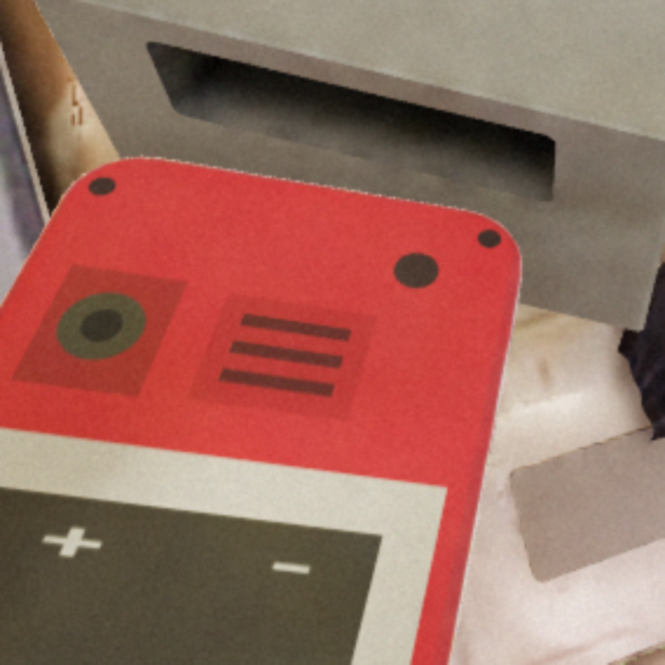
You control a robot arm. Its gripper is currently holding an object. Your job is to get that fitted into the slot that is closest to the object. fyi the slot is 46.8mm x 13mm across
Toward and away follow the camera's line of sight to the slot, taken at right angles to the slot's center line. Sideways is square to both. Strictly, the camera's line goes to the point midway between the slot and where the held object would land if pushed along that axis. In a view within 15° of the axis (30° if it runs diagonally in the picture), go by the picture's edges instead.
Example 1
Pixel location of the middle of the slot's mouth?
(357, 125)

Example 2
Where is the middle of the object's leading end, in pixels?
(321, 214)

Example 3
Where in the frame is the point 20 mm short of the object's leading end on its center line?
(265, 370)

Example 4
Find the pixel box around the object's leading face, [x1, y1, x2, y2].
[116, 145, 507, 275]

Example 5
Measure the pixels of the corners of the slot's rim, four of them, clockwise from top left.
(142, 38), (556, 137), (552, 203), (175, 114)

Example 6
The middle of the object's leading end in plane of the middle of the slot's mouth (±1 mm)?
no

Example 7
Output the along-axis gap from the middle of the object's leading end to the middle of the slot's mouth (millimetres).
11.7 mm

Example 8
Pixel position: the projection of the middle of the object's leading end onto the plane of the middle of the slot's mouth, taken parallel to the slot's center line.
(359, 134)

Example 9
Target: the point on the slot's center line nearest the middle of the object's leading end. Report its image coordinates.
(318, 205)

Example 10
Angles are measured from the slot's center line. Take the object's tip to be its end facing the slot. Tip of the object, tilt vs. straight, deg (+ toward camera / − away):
-7.0°

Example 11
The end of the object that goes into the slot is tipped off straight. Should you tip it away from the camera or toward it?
toward

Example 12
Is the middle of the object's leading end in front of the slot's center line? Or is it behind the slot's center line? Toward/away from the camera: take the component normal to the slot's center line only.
behind

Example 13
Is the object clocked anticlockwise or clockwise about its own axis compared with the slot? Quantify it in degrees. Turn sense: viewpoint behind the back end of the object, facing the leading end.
clockwise, 3.0 degrees

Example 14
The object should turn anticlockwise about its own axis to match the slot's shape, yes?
yes

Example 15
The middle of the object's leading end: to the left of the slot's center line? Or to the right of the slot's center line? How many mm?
right, 0.6 mm

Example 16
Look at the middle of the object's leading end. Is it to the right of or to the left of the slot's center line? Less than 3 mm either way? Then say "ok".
ok

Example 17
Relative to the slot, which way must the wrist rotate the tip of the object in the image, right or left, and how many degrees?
Right, 4.6 degrees

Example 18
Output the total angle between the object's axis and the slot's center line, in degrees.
8.4 degrees
